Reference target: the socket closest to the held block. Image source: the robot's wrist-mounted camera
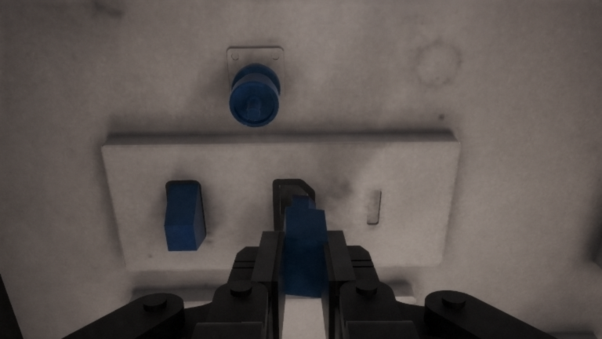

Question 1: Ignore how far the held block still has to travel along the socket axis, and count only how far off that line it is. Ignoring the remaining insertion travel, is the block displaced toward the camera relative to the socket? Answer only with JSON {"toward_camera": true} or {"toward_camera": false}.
{"toward_camera": false}
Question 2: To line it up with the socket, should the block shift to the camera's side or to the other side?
the camera's side
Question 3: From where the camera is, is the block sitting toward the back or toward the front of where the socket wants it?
back
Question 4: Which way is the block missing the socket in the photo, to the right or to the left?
It's missing it to the right.
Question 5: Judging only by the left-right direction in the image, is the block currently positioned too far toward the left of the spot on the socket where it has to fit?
No
